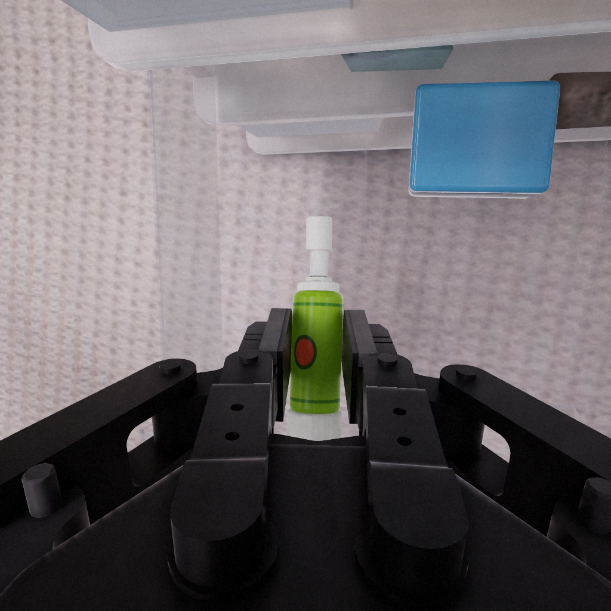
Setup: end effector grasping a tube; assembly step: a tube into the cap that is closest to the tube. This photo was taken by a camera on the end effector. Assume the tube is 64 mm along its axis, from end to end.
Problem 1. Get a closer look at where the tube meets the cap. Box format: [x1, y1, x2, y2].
[270, 230, 380, 340]
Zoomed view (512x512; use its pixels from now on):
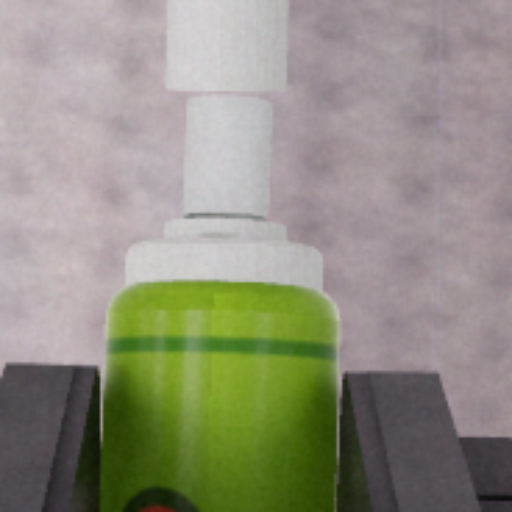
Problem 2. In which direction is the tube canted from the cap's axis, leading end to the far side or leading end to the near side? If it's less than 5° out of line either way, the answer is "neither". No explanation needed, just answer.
far side
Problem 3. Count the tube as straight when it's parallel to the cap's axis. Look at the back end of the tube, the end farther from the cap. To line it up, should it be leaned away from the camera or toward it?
Away
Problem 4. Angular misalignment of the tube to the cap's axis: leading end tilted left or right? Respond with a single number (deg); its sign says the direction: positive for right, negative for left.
1
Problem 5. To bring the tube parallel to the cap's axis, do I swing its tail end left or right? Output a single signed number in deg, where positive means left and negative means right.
-1
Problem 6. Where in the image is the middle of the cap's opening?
(225, 89)
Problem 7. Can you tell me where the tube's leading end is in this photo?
(229, 102)
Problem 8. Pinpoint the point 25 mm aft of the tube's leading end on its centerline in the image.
(219, 432)
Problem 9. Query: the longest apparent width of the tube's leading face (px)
85 px
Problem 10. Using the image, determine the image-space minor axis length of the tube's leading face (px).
15 px
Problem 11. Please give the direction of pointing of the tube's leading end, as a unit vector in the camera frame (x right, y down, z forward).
[0.03, -1.00, 0.06]
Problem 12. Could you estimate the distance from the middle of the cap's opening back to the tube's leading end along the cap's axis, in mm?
0.9 mm
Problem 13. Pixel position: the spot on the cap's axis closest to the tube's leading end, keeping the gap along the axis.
(225, 101)
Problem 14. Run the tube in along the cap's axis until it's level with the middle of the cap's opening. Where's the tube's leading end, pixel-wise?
(229, 90)
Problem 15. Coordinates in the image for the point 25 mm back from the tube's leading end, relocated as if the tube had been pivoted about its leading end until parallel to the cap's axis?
(223, 426)
